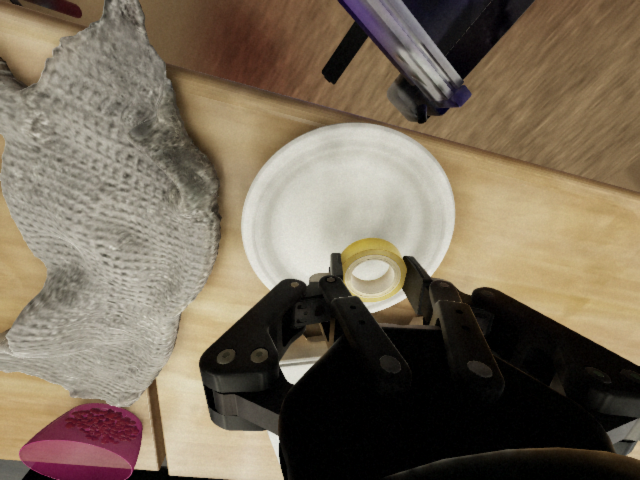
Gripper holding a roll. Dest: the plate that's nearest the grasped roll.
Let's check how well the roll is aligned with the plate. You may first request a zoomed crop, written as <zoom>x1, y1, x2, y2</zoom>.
<zoom>150, 30, 510, 390</zoom>
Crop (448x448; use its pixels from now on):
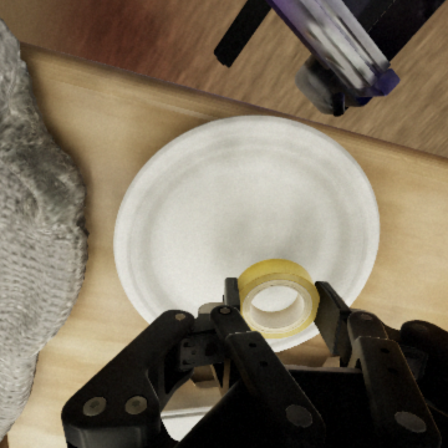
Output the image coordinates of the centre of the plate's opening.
[247, 263]
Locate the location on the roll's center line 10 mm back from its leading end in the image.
[275, 303]
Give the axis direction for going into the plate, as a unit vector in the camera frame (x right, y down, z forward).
[-0.02, -0.47, 0.88]
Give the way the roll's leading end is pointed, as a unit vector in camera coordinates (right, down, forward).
[0.03, -0.50, 0.86]
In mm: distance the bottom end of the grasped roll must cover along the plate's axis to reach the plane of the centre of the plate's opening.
10 mm
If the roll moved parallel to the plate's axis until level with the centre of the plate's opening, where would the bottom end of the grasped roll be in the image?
[269, 282]
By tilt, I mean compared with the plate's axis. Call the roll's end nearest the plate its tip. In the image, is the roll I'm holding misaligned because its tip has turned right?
Yes
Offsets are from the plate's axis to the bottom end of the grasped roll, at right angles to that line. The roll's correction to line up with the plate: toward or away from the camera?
Toward
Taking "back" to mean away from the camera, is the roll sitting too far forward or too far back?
too far back
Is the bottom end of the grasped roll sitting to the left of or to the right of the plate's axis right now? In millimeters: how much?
9 mm right
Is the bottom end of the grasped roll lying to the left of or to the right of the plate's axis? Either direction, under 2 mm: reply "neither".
Right
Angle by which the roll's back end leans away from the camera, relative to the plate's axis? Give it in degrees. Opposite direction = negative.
1
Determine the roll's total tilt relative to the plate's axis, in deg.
4
